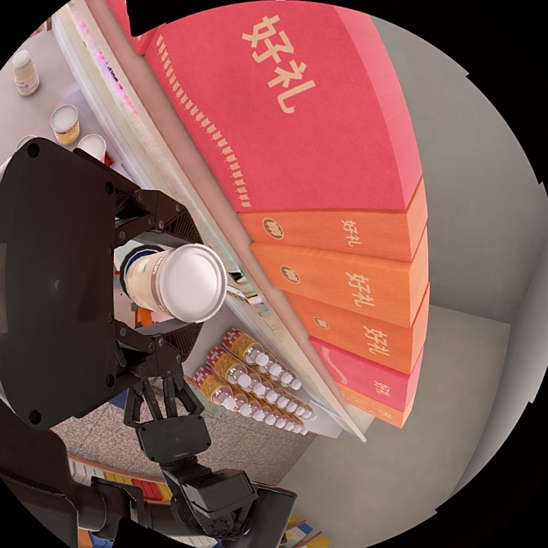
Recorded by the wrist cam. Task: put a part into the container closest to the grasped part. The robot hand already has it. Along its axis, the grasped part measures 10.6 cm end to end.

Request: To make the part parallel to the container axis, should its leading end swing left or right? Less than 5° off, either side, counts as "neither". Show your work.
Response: Leading end at (150, 282)
50 mm back along its center line: (167, 282)
If it were straight, that would be at (161, 292)
The difference has a component of 7.6 px right
At about 0.98 px/mm, that's 7.6 / 0.98 = 7.8 mm
Its tail end leans asin(7.8 / 50) = 9° that way, so its leading end points left
Answer: Right
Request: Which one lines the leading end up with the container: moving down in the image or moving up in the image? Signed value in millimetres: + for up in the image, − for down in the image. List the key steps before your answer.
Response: Leading end at (150, 282), container at (148, 275)
Gap along the axis ≈ 34.2 mm
Pushed straight in, it lands at (144, 276)
Its miss has a component of 0.6 px down in the image
Scale that way ≈ 0.77 px/mm
Offset = 0.6 / 0.77 = 0.8 mm
Answer: +0.8
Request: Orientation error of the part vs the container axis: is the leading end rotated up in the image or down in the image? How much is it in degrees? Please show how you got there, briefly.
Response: Leading end at (150, 282)
50 mm back along its center line: (167, 282)
If it were straight, that would be at (161, 292)
The difference has a component of 8.4 px up in the image
At about 1.01 px/mm, that's 8.4 / 1.01 = 8.3 mm
Its tail end leans asin(8.3 / 50) = 10° that way, so its leading end points down in the image
Answer: Down, 10°
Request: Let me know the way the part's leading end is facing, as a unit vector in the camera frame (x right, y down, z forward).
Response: [-0.76, 0.02, 0.65]
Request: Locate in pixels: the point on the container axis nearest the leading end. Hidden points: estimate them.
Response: (154, 280)
